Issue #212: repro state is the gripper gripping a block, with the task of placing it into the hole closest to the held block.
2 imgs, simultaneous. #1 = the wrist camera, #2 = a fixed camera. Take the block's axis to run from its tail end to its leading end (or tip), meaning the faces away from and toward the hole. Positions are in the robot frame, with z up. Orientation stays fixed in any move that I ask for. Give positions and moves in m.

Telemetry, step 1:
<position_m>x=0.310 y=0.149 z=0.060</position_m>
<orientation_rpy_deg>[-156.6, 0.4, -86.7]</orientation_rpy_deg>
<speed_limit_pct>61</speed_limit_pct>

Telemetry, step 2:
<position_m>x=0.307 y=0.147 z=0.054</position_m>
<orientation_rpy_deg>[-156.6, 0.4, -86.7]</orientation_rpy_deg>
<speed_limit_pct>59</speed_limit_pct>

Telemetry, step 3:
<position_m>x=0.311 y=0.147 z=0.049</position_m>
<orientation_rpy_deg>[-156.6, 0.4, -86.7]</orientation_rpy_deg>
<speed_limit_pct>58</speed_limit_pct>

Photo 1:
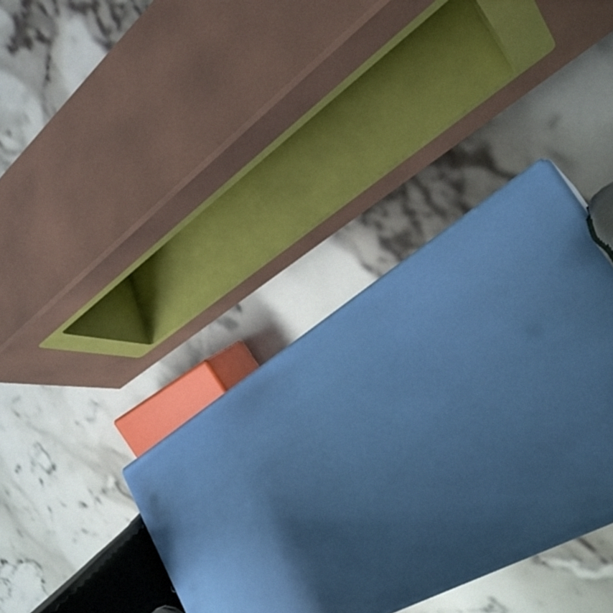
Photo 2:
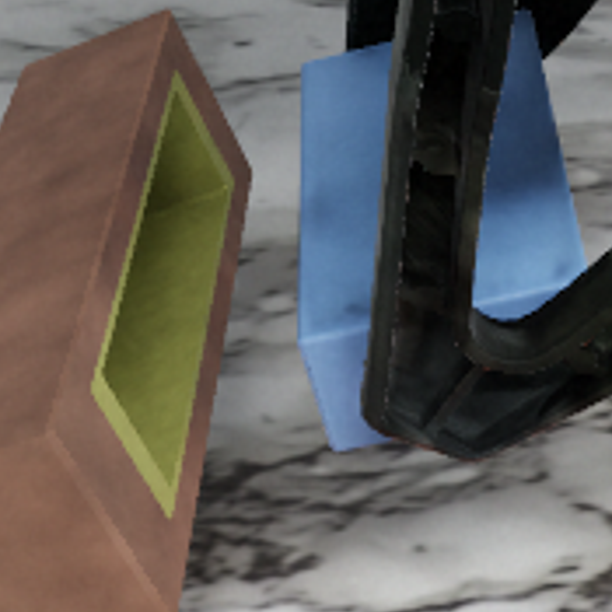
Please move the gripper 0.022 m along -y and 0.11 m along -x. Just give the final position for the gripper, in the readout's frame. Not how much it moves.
x=0.201 y=0.125 z=0.049
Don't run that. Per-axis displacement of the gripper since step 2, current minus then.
x=0.004 y=0.000 z=-0.005
